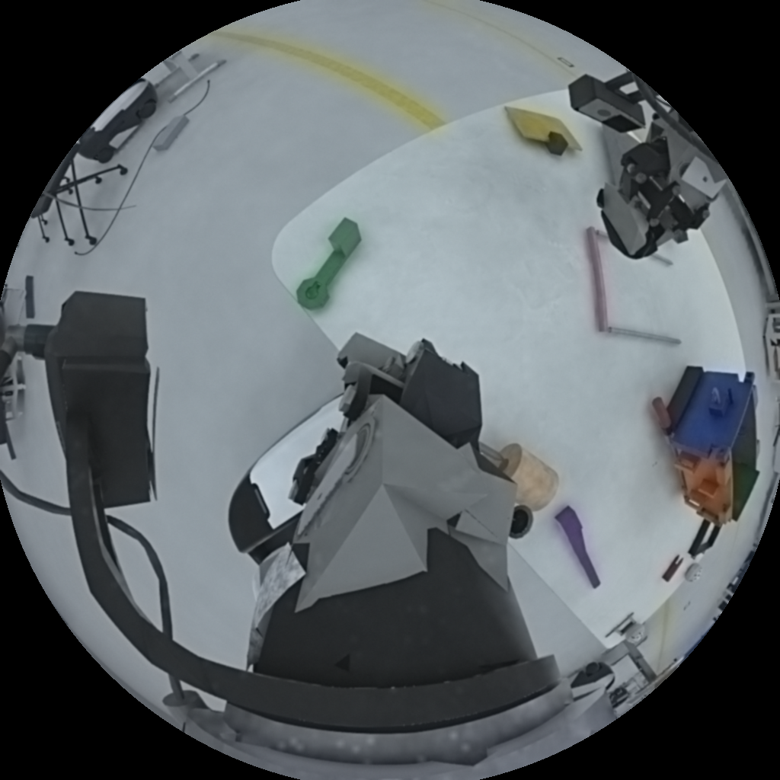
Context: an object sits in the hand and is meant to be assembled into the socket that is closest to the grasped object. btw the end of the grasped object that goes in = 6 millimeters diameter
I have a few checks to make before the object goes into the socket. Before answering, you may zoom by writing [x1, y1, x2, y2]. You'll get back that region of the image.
[470, 410, 570, 510]
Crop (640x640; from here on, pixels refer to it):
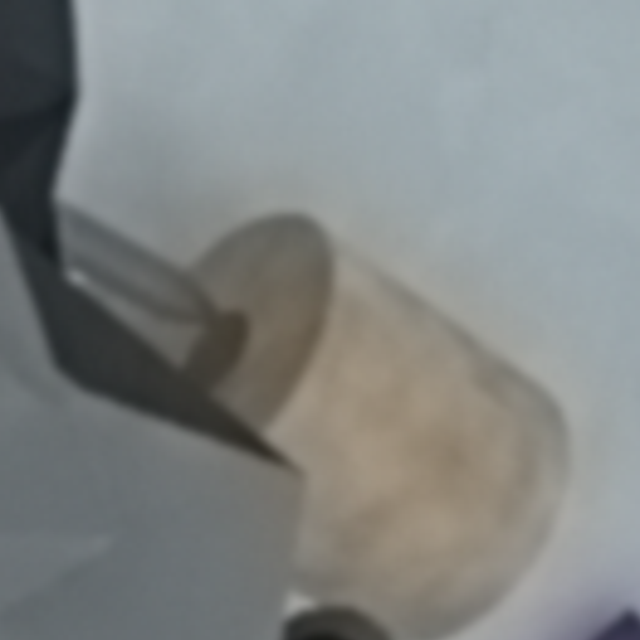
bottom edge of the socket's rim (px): (187, 393)
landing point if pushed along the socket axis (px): (237, 334)
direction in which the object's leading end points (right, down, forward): [0.85, 0.50, 0.16]
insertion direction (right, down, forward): [0.83, 0.55, 0.05]
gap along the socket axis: 3.3 mm
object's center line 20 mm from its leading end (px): (83, 244)
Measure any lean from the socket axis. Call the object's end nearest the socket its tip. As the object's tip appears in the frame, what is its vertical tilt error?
Tip tilted up
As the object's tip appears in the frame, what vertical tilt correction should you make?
Tip tilted down
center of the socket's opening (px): (215, 352)
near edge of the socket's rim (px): (236, 366)
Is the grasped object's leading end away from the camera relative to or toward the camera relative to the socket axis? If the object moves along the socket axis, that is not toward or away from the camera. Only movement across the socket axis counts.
toward
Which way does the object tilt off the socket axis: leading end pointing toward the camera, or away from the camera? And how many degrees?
away, 6.5°
